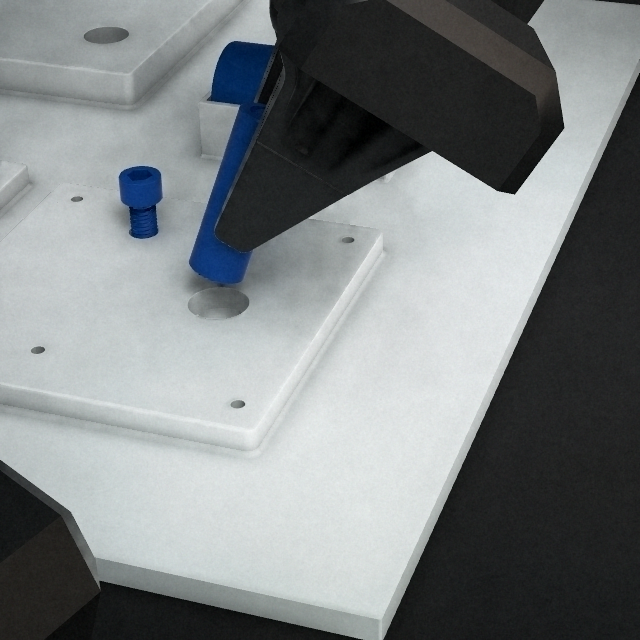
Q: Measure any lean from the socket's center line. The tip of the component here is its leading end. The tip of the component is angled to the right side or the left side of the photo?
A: It is angled to the left side.
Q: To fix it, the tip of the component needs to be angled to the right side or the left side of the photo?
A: It needs to be angled to the right side.
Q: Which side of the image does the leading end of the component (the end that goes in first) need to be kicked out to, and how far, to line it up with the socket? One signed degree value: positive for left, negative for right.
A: -20°
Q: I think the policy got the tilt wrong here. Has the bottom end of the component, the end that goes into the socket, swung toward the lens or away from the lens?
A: toward
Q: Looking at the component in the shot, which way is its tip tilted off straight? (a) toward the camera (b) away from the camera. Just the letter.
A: a
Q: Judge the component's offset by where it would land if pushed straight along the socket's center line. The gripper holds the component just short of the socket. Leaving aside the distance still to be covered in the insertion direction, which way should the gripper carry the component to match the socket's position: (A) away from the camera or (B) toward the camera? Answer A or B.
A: B
